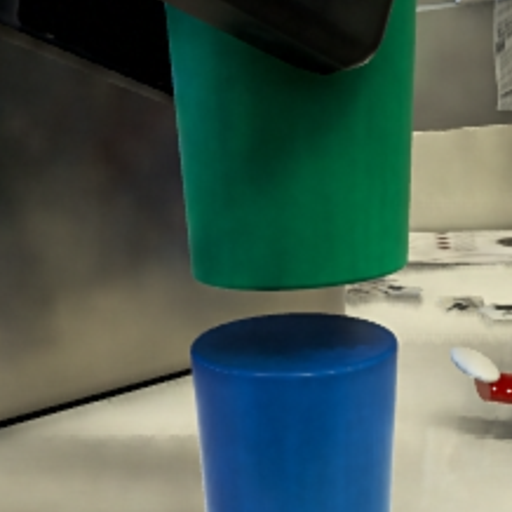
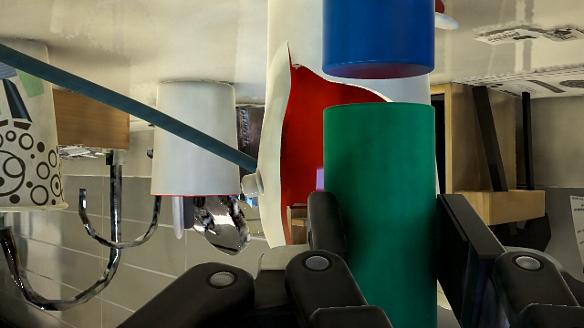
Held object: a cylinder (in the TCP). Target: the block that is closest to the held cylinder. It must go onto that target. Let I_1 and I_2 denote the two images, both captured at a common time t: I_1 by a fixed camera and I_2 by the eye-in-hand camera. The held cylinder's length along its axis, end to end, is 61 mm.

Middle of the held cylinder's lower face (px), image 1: (296, 269)
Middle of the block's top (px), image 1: (291, 337)
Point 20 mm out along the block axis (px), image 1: (287, 193)
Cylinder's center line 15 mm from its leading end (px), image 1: (293, 156)
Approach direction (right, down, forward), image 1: [0.08, 0.93, 0.35]
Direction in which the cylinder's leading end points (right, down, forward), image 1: [0.09, 0.94, 0.34]
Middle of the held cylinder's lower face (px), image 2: (378, 108)
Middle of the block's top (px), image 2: (377, 71)
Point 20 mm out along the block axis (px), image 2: (377, 146)
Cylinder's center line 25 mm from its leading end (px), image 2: (379, 201)
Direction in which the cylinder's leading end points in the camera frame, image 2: [-0.01, -1.00, 0.02]
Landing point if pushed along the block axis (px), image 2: (378, 72)
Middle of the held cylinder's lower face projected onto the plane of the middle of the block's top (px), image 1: (298, 334)

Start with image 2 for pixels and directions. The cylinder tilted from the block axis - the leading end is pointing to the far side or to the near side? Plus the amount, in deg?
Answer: 0°

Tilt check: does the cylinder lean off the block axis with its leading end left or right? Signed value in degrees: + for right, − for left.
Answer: -1

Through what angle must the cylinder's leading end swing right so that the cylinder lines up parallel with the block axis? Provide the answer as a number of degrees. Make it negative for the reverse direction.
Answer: 1

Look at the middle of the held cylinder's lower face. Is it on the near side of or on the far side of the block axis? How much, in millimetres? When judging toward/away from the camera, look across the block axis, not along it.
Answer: 1.7 mm to the far side

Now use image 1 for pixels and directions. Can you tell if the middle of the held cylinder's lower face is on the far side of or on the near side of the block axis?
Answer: Far side

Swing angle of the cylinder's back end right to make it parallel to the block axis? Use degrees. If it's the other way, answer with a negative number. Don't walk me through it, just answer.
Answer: 1
